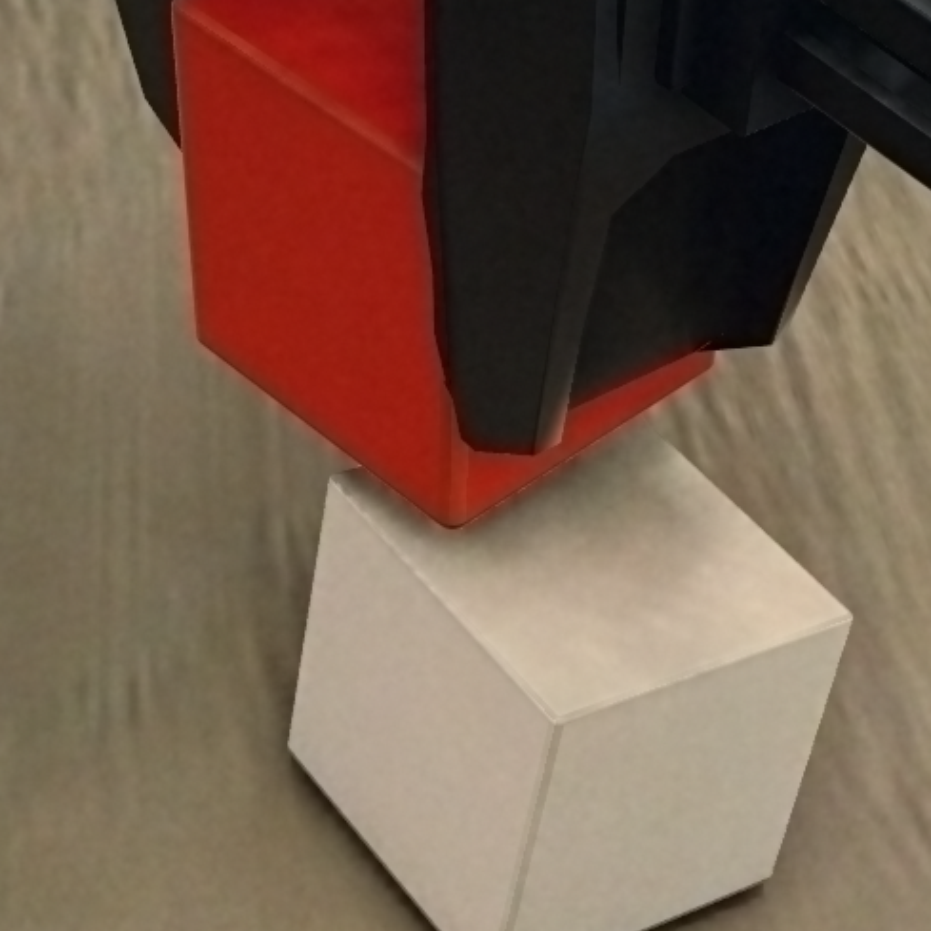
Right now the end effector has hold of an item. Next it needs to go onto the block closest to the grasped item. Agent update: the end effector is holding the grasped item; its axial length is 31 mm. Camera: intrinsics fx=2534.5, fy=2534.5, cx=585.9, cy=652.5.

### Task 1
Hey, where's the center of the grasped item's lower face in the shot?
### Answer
[455, 354]
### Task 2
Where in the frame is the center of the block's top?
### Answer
[591, 542]
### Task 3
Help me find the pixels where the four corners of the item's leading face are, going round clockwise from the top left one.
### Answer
[188, 340], [458, 191], [721, 367], [452, 541]
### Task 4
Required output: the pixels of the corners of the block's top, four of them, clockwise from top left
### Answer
[323, 468], [619, 390], [860, 616], [557, 721]
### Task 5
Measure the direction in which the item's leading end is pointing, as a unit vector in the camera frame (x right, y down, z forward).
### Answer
[-0.05, 0.68, 0.73]
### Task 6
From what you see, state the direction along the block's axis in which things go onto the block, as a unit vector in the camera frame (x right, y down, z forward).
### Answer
[-0.20, 0.75, 0.63]
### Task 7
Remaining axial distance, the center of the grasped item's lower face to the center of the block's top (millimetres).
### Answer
5.3 mm
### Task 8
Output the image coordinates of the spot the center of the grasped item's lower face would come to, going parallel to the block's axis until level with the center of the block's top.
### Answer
[444, 409]
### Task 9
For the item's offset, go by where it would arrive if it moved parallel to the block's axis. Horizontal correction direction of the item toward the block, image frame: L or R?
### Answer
R
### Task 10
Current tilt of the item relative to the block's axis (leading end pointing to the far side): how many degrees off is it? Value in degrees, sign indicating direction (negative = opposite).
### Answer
8
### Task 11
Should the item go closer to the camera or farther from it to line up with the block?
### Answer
Closer
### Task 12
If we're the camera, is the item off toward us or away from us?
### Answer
away from us
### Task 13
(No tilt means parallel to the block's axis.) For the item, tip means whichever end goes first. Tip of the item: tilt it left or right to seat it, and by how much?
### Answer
Left by 7°
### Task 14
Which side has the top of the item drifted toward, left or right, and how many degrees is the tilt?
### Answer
Left, 7°
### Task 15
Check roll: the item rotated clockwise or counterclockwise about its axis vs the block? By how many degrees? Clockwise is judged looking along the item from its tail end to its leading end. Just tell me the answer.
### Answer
10° counterclockwise
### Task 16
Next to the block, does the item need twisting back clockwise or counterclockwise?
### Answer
clockwise
